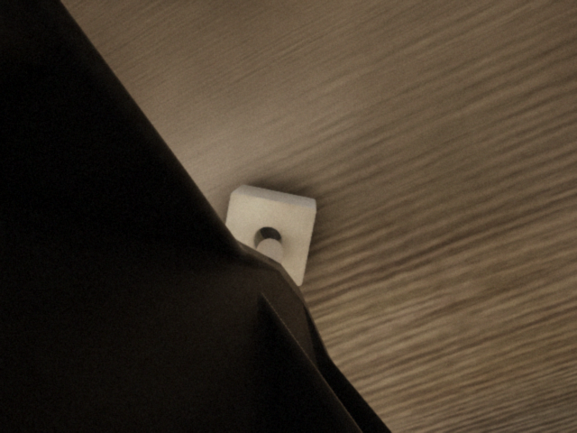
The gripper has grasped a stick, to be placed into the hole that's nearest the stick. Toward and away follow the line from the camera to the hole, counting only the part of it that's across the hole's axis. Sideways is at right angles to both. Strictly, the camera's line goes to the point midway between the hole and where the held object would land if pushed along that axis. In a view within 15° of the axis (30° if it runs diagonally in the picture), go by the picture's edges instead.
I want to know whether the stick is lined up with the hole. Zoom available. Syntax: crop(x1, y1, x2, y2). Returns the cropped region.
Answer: crop(230, 220, 330, 320)
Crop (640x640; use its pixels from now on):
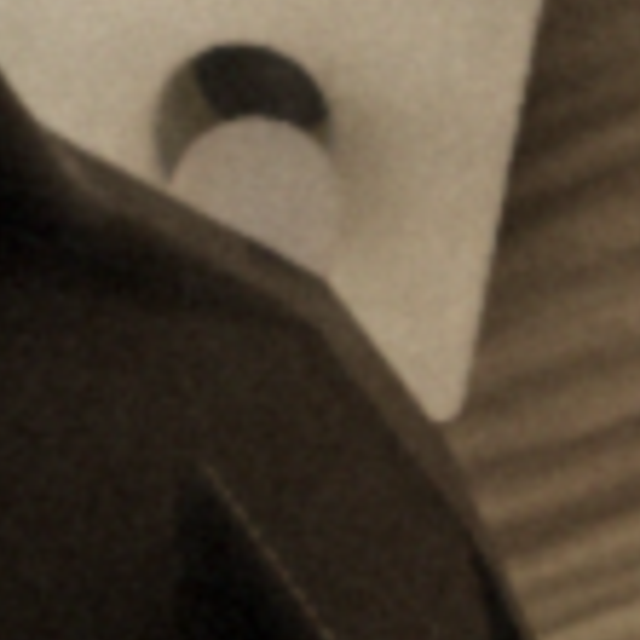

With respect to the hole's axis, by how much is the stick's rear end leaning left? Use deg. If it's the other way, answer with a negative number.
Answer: -1

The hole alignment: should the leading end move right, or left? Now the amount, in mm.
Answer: Left, 2 mm

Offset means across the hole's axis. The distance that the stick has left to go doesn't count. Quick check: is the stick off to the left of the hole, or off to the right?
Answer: It's off to the right.

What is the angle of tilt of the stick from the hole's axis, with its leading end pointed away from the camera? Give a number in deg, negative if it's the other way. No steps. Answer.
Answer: 0

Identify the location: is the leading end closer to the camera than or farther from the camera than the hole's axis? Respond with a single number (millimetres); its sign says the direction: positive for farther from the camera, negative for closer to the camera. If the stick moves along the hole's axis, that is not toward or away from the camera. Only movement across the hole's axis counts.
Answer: 2

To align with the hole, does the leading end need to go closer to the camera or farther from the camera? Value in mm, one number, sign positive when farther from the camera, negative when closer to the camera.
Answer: -2

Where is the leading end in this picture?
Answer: (257, 196)

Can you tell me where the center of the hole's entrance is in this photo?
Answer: (241, 132)

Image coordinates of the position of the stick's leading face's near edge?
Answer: (288, 121)

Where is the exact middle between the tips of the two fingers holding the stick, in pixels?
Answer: (247, 426)

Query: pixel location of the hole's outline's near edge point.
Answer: (272, 52)

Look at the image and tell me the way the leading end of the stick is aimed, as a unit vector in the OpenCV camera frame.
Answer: [0.05, -0.26, 0.97]

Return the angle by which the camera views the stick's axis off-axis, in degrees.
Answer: 22°

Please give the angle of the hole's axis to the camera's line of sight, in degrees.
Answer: 20°

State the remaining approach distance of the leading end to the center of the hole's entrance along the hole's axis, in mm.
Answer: 2 mm

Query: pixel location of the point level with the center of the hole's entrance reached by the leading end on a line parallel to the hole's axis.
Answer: (263, 181)
